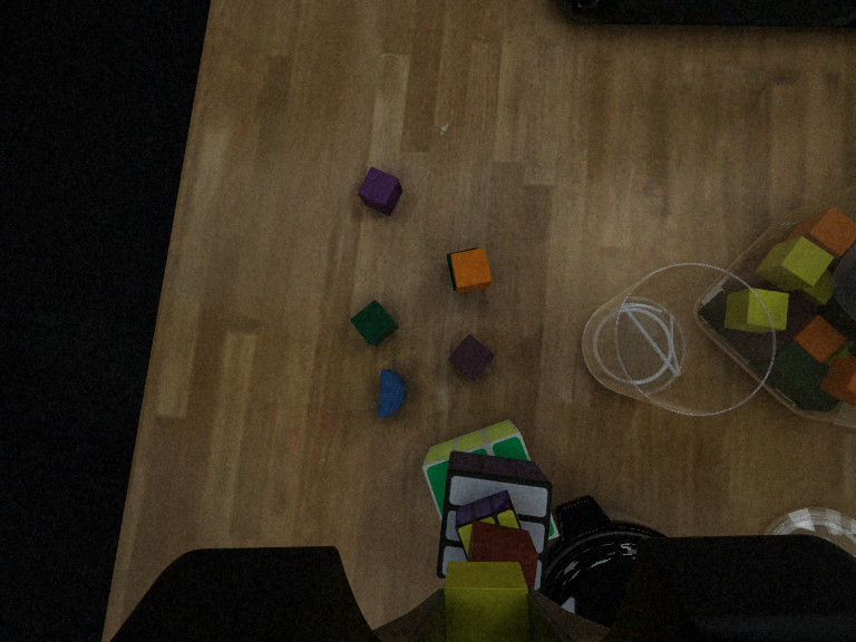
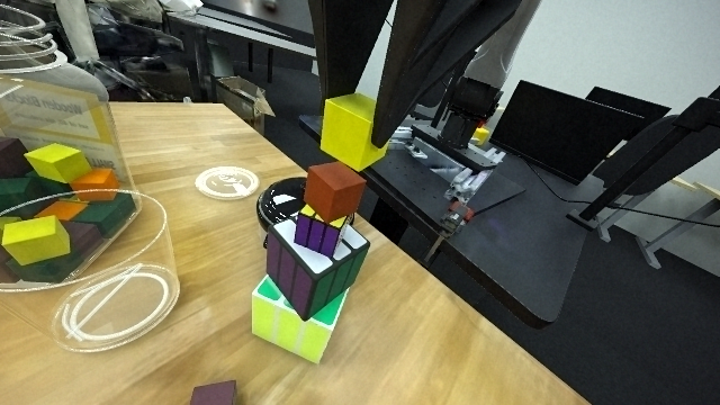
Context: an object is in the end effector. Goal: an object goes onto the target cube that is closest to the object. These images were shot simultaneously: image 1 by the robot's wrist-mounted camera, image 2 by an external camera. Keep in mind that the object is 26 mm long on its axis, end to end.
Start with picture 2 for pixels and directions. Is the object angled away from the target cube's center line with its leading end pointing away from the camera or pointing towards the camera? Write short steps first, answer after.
Leading end at (353, 152)
20 mm back along its center line: (361, 117)
If it were straight, that would be at (363, 116)
The difference has a component of 1.2 px towards the camera
At about 0.55 px/mm, that's 1.2 / 0.55 = 2.2 mm
Its tail end leans asin(2.2 / 20) = 6° that way, so its leading end points away from the camera
So: Away

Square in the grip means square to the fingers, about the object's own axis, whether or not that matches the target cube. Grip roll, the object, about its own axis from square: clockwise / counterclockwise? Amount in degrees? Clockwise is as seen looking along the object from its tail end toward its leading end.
Clockwise, 1°

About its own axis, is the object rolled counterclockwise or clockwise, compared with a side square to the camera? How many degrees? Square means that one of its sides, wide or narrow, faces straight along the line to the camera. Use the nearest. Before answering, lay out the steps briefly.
Across its leading end, its midline runs from (335, 142) to (372, 163)
Square to the camera, that would run from (330, 147) to (376, 158)
So it's rolled about 30° clockwise
So: Clockwise, 30°

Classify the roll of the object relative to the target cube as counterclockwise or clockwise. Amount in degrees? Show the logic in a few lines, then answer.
Across its leading end, its midline runs from (335, 142) to (372, 163)
Matched to the target cube, that would run from (338, 141) to (369, 165)
So it's rolled about 11° counterclockwise
So: Counterclockwise, 11°

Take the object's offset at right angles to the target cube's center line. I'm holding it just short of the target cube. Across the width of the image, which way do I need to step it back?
To the left.

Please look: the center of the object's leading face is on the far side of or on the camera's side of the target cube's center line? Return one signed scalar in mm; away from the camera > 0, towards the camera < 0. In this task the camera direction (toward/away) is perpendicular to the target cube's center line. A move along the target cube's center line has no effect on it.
-5.4

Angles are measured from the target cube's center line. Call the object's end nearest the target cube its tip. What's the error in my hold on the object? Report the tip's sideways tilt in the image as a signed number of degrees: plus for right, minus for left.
3°

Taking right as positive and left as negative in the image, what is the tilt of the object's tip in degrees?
3°
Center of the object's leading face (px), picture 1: (485, 601)
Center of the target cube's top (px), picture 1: (501, 581)
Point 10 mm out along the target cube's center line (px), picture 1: (504, 595)
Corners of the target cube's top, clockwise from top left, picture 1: (473, 541), (539, 554), (530, 623), (464, 609)
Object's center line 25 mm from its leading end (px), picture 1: (487, 635)
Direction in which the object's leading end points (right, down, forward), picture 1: [0.10, 0.22, 0.97]
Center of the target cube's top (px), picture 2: (338, 173)
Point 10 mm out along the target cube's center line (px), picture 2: (342, 159)
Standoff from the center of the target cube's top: 17.9 mm
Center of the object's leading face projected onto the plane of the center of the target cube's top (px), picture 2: (345, 180)
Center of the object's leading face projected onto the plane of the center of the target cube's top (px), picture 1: (483, 576)
